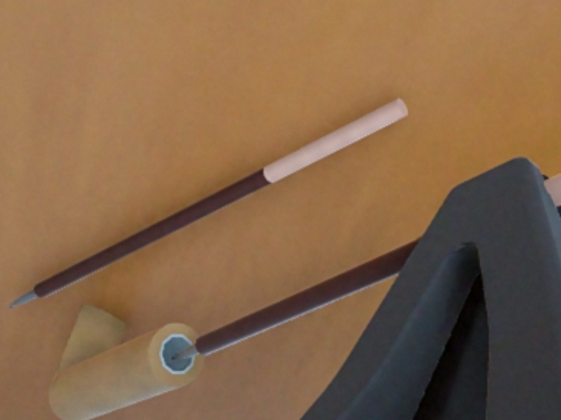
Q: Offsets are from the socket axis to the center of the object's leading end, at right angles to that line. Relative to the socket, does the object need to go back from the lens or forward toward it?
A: Back from the lens, 2.1 mm.
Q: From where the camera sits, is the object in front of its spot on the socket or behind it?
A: in front
